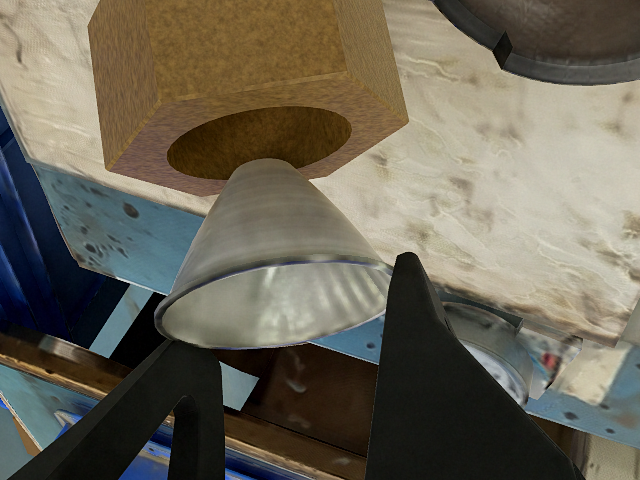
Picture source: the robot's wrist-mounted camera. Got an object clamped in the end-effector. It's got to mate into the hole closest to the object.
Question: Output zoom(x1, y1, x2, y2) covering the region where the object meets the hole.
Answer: zoom(120, 50, 460, 390)
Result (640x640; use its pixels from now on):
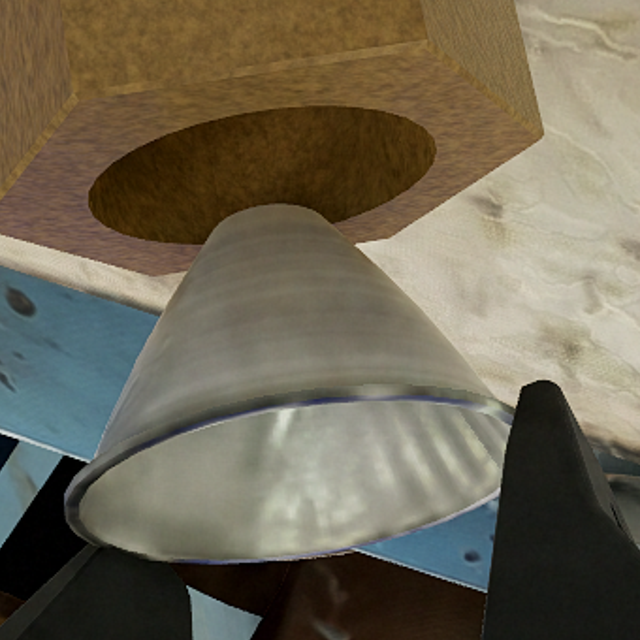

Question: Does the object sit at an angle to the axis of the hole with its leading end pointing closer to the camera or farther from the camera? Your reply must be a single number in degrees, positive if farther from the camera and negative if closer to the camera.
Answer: 11.7

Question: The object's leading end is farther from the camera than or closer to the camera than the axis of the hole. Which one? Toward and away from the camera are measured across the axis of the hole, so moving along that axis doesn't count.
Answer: farther

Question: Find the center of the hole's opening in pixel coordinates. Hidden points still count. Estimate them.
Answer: (265, 183)

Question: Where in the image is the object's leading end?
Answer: (269, 236)

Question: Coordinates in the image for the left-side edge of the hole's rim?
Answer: (90, 212)

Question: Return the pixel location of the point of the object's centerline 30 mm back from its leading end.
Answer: (305, 482)

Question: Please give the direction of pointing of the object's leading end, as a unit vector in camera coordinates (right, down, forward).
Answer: [-0.16, -0.90, 0.41]

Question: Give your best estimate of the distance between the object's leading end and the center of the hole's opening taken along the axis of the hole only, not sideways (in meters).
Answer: 0.0023 m

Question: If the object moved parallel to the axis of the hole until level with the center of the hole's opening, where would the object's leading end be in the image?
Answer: (266, 217)
